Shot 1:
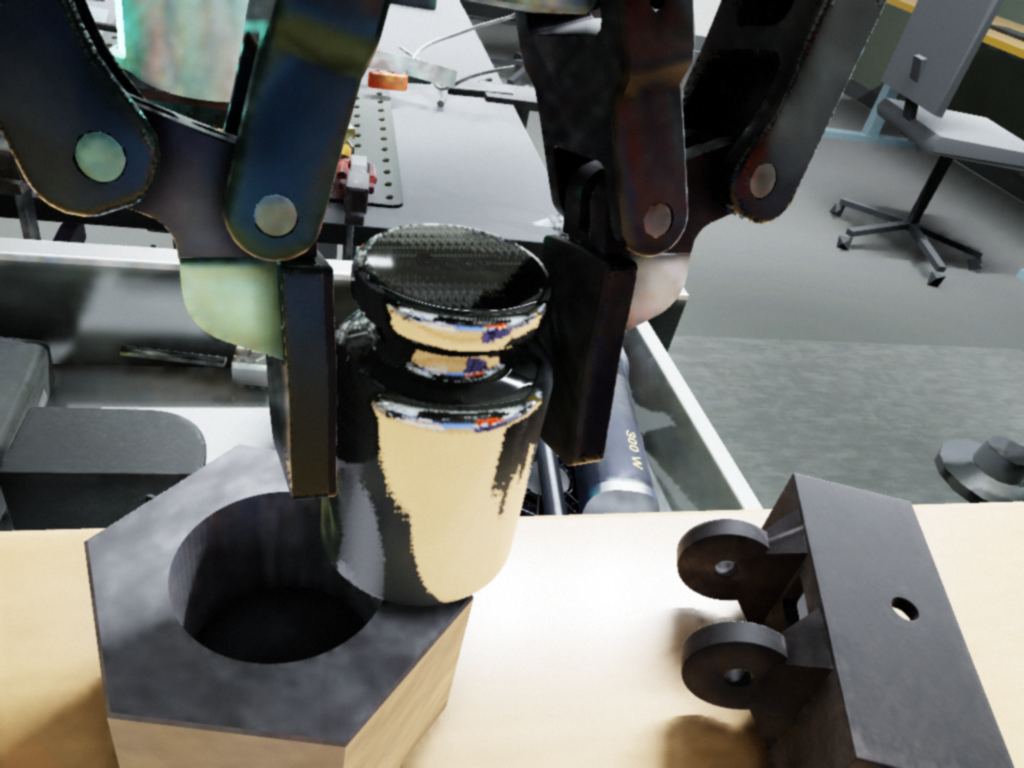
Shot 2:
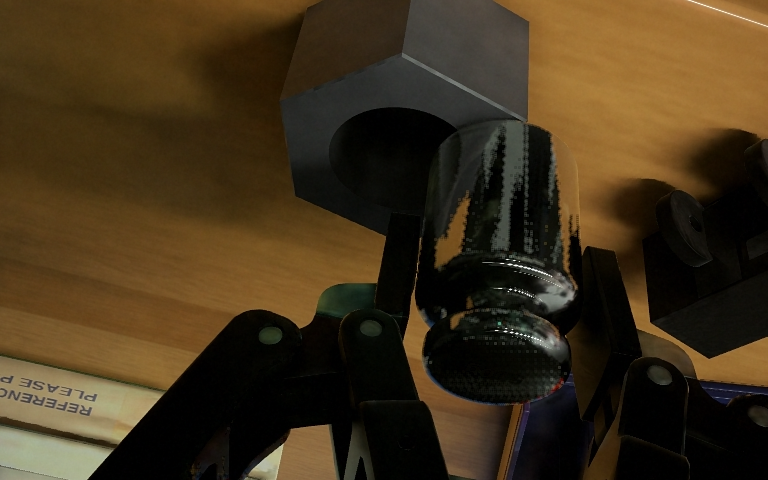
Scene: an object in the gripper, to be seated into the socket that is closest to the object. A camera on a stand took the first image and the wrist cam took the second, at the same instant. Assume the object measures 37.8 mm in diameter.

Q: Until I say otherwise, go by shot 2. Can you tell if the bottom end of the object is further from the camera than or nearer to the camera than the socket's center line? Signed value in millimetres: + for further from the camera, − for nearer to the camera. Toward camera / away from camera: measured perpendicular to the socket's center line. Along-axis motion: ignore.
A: 0
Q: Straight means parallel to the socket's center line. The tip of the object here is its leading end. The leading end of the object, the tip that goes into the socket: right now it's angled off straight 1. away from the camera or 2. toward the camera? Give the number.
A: 1
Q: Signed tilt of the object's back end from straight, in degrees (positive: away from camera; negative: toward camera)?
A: -2°
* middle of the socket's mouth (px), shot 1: [283, 568]
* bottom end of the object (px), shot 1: [417, 530]
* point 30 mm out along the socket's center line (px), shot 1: [284, 448]
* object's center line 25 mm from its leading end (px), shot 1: [432, 435]
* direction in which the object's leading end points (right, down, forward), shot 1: [-0.17, 0.80, 0.57]
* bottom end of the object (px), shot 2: [502, 172]
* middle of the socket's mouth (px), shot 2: [401, 162]
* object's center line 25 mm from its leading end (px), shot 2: [499, 246]
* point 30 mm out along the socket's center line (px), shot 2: [387, 252]
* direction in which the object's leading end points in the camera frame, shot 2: [0.12, -0.77, 0.63]
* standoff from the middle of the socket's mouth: 1 mm
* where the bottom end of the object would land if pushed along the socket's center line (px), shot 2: [502, 170]
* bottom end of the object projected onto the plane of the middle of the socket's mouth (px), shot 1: [417, 532]
